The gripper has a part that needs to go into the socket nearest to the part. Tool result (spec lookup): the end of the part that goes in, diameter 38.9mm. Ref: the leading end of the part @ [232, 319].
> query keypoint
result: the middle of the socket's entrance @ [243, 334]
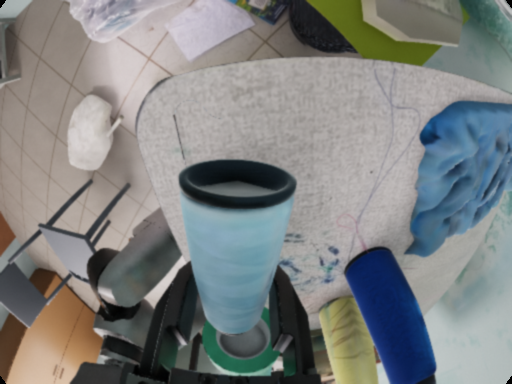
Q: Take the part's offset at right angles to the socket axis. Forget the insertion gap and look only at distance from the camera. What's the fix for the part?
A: Move it toward the camera.
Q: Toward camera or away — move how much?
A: 3 mm toward the camera.
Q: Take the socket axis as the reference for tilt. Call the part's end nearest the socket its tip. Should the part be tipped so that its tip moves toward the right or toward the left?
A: Its tip should move toward the right.
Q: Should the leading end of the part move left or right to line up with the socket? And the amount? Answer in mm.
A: 7 mm right
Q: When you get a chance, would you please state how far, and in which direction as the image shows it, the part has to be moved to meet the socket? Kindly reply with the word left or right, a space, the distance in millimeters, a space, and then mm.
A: right 7 mm
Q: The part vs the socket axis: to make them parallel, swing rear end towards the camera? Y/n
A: yes
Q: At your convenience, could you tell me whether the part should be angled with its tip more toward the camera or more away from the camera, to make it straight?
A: Away
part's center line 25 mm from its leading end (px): [233, 299]
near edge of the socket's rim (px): [244, 357]
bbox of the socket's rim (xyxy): [218, 313, 268, 357]
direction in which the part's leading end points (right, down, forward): [-0.08, 0.92, 0.39]
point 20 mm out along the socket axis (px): [243, 325]
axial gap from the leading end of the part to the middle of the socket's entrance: 24 mm
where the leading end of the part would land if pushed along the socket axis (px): [233, 331]
